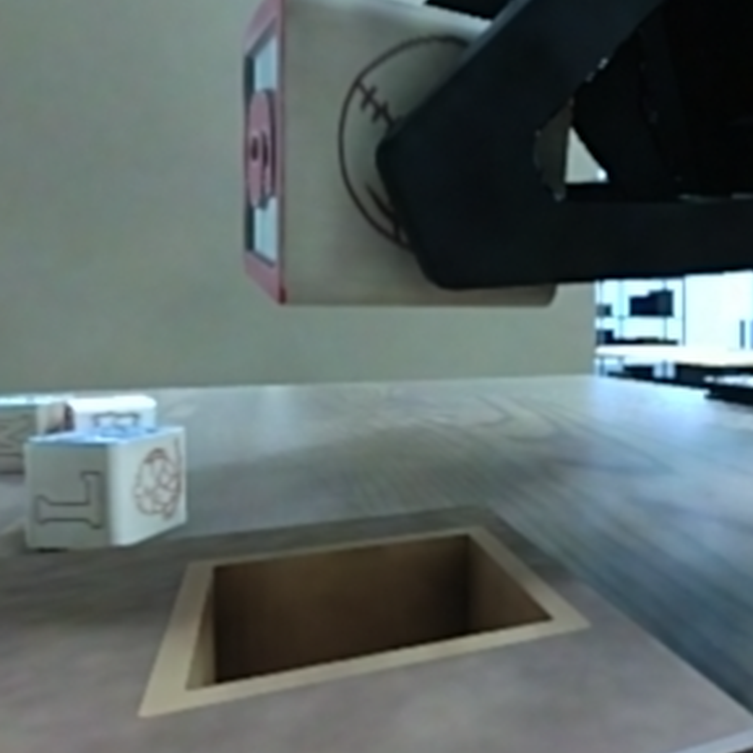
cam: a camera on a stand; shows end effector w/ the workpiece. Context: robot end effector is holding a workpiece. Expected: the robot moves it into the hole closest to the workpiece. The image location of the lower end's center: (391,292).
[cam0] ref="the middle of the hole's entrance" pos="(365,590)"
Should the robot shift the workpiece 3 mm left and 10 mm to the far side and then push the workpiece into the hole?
No. That move goes the wrong way. Tilt the workpiece's upper end 3° left and 10° to the far side, pivoting on its lower end. Turn it 8° clockwise, as seen from its upper end. Move the workpiece 3 mm left and 10 mm to the near side. Then push it straight in.
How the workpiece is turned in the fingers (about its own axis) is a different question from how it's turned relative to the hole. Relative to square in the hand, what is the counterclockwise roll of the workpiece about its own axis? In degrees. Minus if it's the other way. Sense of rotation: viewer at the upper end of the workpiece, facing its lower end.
-2
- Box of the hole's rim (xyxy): [183, 533, 556, 692]
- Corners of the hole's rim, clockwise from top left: (212,565), (468,533), (556,620), (183,692)
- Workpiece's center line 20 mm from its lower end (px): (398,124)
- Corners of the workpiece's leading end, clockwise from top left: (243,275), (460,282), (555,311), (279,309)
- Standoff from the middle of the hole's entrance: 33 mm
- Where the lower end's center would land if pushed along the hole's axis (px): (394,558)
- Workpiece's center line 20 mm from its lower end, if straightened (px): (389,129)
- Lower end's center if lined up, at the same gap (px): (361,287)
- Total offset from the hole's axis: 10 mm
